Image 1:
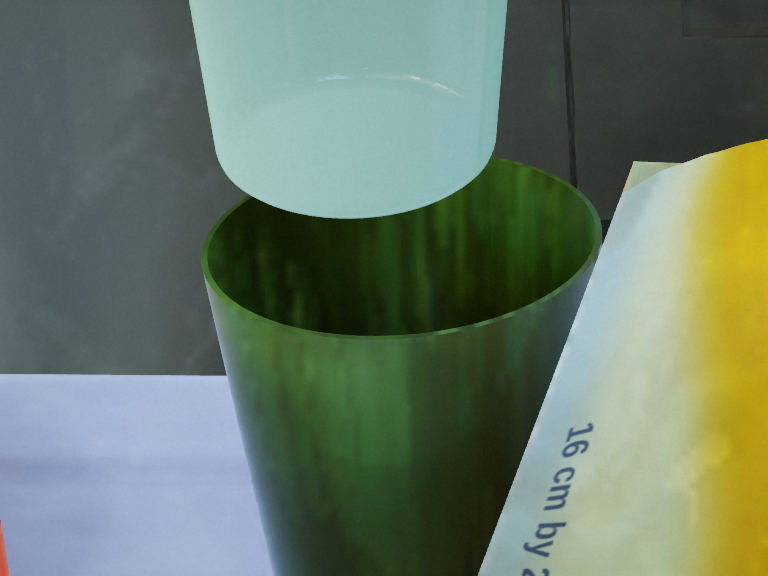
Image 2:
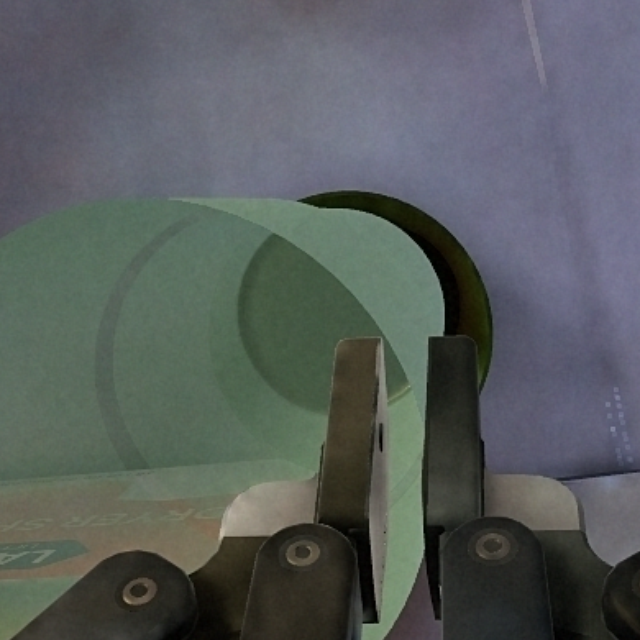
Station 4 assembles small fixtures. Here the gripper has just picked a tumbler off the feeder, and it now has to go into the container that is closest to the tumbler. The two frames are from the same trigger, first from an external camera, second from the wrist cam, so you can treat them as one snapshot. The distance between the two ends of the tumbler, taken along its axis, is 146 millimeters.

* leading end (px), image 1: [356, 149]
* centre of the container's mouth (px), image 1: [401, 239]
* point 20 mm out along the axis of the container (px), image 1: [393, 146]
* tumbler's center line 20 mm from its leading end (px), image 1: [351, 56]
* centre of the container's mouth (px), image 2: [349, 335]
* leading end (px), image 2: [341, 313]
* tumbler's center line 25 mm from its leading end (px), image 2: [322, 330]
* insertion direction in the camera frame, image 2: [0.10, -0.12, 0.99]
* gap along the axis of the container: 19 mm
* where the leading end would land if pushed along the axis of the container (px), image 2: [348, 307]
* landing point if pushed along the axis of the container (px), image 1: [364, 236]
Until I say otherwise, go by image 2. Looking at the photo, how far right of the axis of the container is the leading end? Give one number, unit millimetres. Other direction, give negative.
0
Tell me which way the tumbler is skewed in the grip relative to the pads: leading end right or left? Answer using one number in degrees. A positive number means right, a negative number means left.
5
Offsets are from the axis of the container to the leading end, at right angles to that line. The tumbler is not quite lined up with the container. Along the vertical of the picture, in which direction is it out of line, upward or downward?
Upward
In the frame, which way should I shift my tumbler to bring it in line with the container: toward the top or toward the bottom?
bottom
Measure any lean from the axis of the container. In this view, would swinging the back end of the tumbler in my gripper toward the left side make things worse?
Yes
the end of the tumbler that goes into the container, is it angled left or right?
right
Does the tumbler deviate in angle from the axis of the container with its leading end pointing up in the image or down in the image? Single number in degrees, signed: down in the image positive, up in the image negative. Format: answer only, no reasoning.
-5
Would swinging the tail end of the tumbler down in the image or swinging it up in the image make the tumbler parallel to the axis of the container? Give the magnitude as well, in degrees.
5° up
